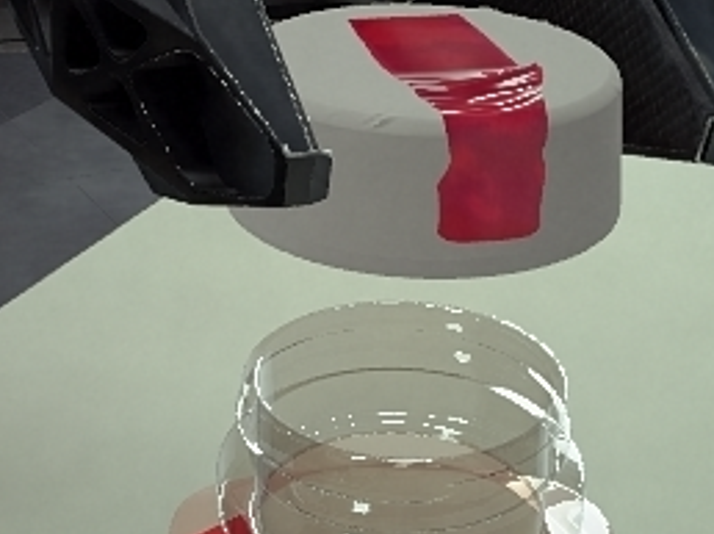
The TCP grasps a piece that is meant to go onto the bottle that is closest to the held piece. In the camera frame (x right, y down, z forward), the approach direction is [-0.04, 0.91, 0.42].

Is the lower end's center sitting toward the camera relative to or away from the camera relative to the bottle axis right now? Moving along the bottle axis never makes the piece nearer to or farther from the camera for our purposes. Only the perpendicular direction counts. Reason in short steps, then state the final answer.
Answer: Lower end at (420,193), bottle at (405,373)
Gap along the axis ≈ 22.0 mm
Pushed straight on, it lands at (410,380)
Its miss has a component of 7.3 px toward the camera
Scale that way ≈ 4.66 px/mm
Offset = 7.3 / 4.66 = 1.6 mm
Final answer: toward

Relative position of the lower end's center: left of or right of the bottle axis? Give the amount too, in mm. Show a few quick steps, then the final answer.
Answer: Lower end at (420,193), bottle at (405,373)
Gap along the axis ≈ 22.0 mm
Pushed straight on, it lands at (410,380)
Its miss has a component of 5.5 px right
Scale that way ≈ 9.25 px/mm
Offset = 5.5 / 9.25 = 0.6 mm
Final answer: right, 0.6 mm

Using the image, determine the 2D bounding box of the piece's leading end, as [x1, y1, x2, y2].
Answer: [224, 124, 619, 280]

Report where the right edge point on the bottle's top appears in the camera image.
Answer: (569,382)

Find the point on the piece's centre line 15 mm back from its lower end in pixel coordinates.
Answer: (428,52)

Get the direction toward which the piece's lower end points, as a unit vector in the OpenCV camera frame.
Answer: [-0.03, 0.91, 0.41]
